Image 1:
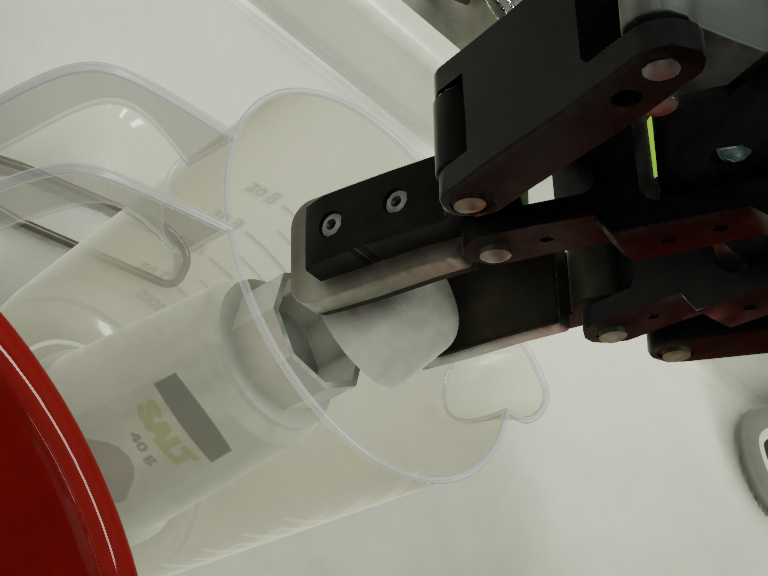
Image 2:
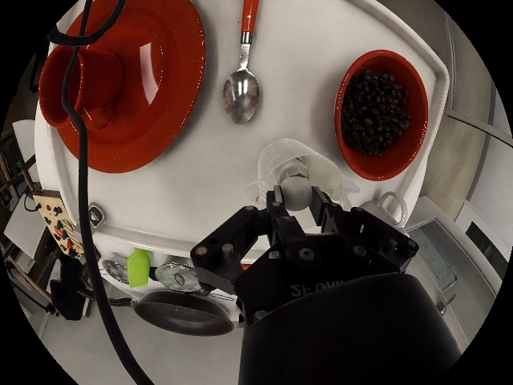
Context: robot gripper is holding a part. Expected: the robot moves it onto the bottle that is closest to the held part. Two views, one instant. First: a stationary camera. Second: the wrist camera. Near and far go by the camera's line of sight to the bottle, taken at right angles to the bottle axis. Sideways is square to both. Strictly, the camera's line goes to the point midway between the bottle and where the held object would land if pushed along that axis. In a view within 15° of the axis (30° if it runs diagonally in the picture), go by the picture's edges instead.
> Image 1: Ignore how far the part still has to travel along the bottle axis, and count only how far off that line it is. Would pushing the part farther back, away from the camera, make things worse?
Yes

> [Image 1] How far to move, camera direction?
5 mm toward the camera.

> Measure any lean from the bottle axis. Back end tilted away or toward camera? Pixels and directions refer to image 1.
away

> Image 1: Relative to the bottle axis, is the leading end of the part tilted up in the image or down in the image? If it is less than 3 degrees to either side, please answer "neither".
down

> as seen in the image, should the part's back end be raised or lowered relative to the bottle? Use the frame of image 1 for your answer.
it should be lowered.
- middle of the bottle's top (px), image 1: (320, 329)
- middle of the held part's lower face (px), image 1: (358, 316)
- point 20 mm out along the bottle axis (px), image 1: (397, 288)
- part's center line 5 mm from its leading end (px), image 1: (378, 304)
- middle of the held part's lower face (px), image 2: (294, 190)
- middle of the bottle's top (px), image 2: (297, 185)
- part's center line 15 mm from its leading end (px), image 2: (297, 201)
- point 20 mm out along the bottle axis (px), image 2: (304, 196)
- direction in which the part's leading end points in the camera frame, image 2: [0.03, -0.65, 0.76]
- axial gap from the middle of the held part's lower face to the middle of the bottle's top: 0.6 cm
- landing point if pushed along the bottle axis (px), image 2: (293, 187)
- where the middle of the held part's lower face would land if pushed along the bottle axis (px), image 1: (335, 328)
